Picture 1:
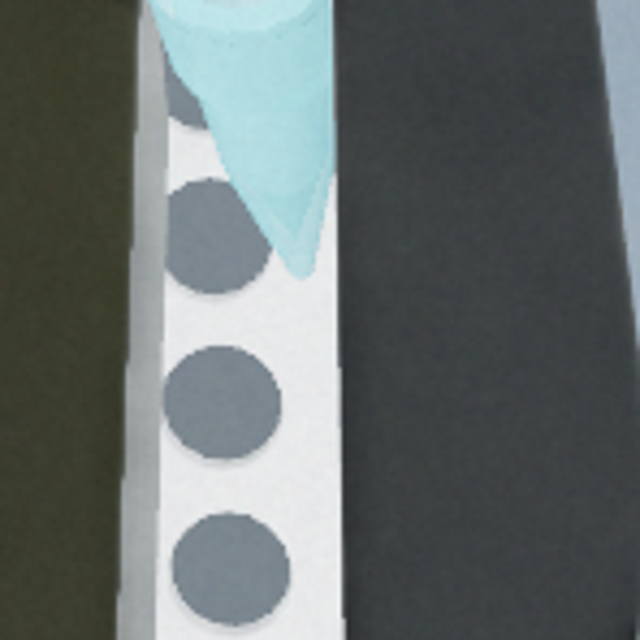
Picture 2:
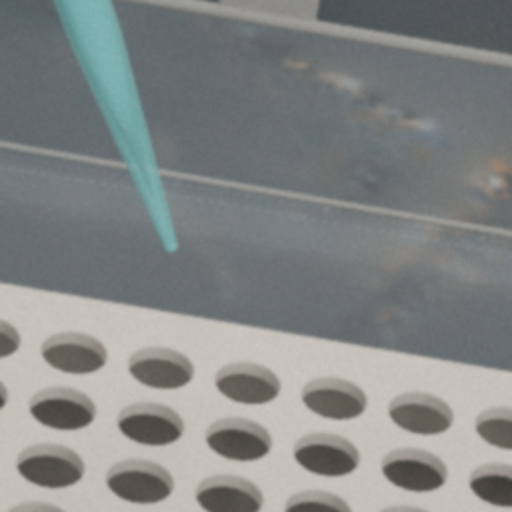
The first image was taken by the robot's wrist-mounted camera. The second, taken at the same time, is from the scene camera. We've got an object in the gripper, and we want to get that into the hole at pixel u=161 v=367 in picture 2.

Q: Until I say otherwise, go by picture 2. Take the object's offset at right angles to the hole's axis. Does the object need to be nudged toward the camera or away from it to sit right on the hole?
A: Toward it
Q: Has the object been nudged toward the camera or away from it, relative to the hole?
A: Away from it
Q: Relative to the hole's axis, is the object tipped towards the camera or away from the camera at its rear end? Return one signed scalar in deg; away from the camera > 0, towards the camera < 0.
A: 0
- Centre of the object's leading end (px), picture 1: (301, 266)
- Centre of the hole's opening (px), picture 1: (212, 240)
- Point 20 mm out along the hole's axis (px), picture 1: (195, 316)
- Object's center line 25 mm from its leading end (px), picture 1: (282, 167)
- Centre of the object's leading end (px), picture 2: (171, 247)
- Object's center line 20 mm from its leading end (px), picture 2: (122, 112)
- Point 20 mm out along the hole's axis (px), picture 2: (183, 236)
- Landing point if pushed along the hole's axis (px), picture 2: (157, 334)
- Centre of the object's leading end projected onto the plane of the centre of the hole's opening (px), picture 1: (305, 218)
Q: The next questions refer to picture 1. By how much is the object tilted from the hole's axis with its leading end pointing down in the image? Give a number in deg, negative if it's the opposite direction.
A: 24
